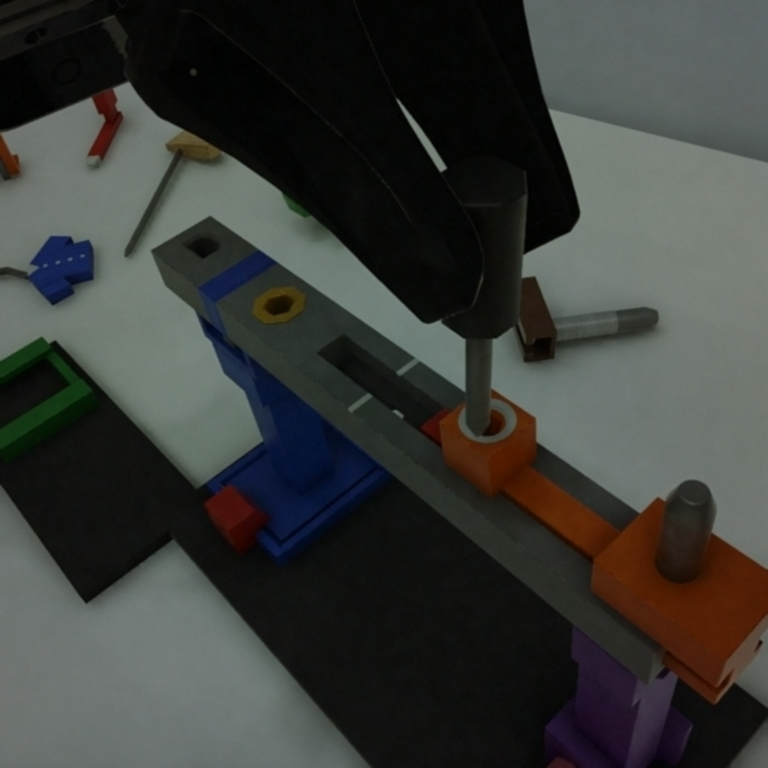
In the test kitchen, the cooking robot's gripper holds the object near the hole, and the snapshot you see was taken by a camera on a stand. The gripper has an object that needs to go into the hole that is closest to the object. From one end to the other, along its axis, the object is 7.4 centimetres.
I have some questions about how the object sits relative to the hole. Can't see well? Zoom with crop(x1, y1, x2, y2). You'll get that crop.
crop(360, 310, 610, 560)
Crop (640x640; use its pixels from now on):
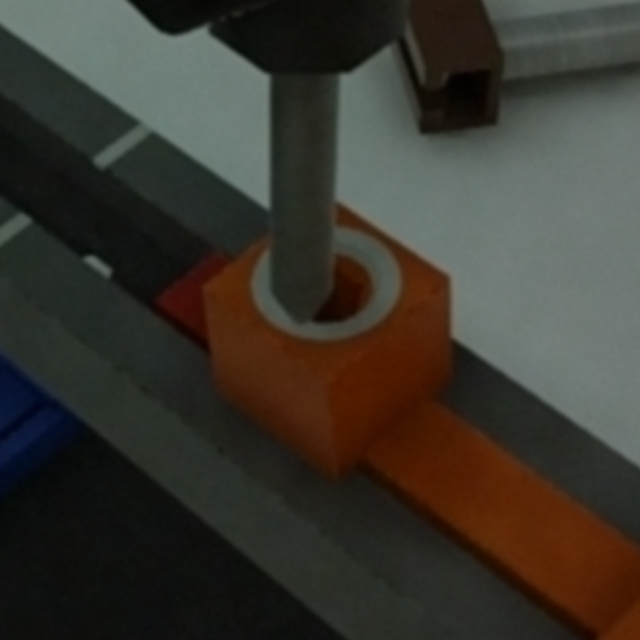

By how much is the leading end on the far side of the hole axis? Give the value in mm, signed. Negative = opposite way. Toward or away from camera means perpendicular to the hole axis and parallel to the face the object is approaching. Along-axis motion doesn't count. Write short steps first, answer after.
Leading end at (300, 317), hole at (325, 281)
Gap along the axis ≈ 6.5 mm
Pushed straight in, it lands at (304, 359)
Its miss has a component of 75.7 px to the near side
Scale that way ≈ 7.79 px/mm
Offset = 75.7 / 7.79 = 9.7 mm
Answer: -9.7

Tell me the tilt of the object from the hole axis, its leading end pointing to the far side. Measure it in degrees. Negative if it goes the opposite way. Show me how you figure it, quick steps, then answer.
If it were straight, the object would be seen about 39° from end-on
It's seen about 39° from end-on
Its back end leans 39 - 39 = 0°
Answer: 0

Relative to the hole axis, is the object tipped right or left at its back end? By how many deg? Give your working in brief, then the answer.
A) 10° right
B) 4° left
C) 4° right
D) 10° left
Leading end at (300, 317)
30 mm back along its center line: (304, 98)
If it were straight, that would be at (281, 96)
The difference has a component of 22.6 px right
At about 11.72 px/mm, that's 22.6 / 11.72 = 1.9 mm
Its back end leans asin(1.9 / 30) = 4° that way, so its leading end points left
Answer: C
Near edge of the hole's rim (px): (328, 320)
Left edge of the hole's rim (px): (275, 285)
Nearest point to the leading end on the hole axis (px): (322, 239)
